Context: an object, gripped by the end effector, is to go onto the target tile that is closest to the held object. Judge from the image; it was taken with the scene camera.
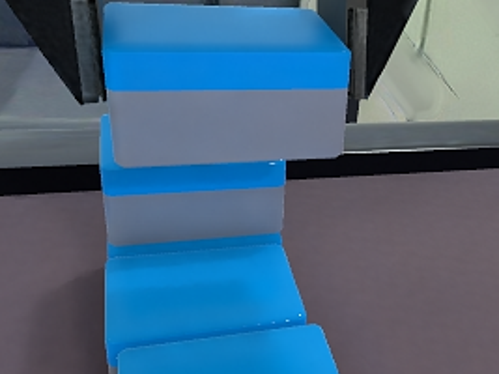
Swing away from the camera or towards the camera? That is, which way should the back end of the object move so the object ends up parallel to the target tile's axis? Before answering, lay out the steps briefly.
If it were straight, the object would be seen about 64° from end-on
It's seen about 66° from end-on
Its back end leans 66 - 64 = 2° away from the camera, so its bottom points towards the camera
=> Towards
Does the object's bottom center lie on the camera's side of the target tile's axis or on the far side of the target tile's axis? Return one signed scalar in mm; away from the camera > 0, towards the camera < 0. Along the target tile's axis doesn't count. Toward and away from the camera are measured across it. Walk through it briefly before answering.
Bottom at (226,131), target tile at (204,285)
Gap along the axis ≈ 46.2 mm
Pushed straight on, it lands at (225,278)
Its miss has a component of 6.0 px away from the camera
Scale that way ≈ 2.2 px/mm
Offset = 6.0 / 2.2 = 2.7 mm
=> 2.7
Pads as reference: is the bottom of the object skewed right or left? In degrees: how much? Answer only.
0 degrees
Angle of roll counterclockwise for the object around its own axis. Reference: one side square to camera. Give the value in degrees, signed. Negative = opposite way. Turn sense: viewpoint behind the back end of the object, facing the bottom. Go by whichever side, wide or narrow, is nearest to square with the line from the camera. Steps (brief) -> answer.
Across its bottom, its midline runs from (114,135) to (326,128)
Square to the camera, that would run from (115,130) to (328,133)
So it's rolled about 7° counterclockwise
=> 7
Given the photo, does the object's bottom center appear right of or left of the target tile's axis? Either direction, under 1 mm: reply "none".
Right
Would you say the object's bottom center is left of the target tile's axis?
No
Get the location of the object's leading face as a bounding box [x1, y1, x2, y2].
[114, 102, 345, 170]
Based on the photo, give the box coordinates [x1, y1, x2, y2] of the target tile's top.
[104, 240, 309, 341]
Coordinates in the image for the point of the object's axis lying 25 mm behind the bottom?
(224,31)
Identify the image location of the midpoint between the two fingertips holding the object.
(226,96)
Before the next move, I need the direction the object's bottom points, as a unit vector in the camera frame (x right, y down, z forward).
[-0.12, 0.85, 0.51]
